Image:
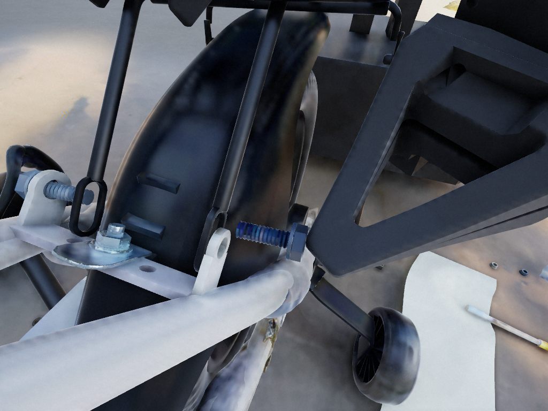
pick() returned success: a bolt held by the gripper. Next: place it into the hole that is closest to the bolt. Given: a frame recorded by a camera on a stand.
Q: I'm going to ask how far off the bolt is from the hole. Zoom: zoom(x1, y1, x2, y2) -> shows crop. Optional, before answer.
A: zoom(190, 150, 350, 310)
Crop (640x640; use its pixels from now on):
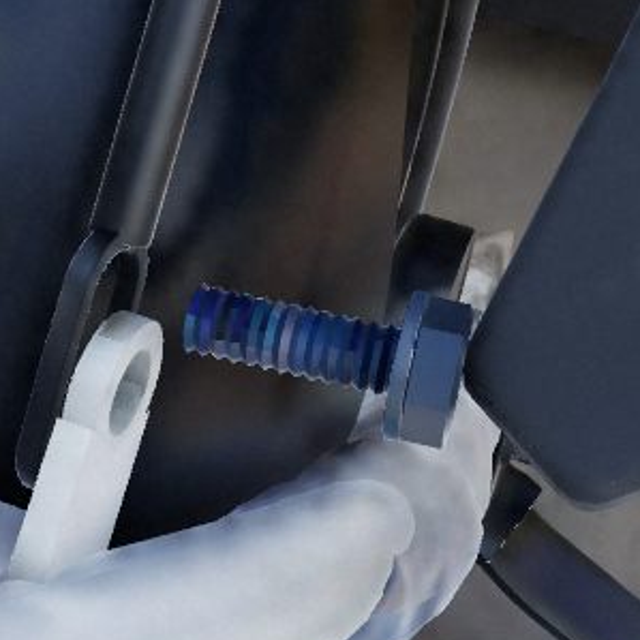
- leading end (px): [195, 317]
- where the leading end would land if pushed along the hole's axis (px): [165, 307]
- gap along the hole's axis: 2.7 mm
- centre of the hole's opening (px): [130, 392]
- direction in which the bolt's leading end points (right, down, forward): [-0.97, -0.20, 0.16]

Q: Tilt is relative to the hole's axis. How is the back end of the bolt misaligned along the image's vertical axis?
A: Tilted up

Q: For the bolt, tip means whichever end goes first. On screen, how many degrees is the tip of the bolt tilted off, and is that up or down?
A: 4°, down

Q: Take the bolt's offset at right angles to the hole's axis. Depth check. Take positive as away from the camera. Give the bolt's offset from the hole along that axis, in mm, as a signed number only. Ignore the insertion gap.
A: +1.4

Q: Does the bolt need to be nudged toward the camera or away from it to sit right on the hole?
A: Toward it

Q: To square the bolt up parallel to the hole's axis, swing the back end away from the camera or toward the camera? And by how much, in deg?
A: toward, 1 degree

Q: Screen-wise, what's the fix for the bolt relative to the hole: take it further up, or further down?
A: Take it further down on the screen.

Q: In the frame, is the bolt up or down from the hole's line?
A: It's up from the line in the frame.
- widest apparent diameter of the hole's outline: 92 px
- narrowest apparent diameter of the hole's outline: 28 px
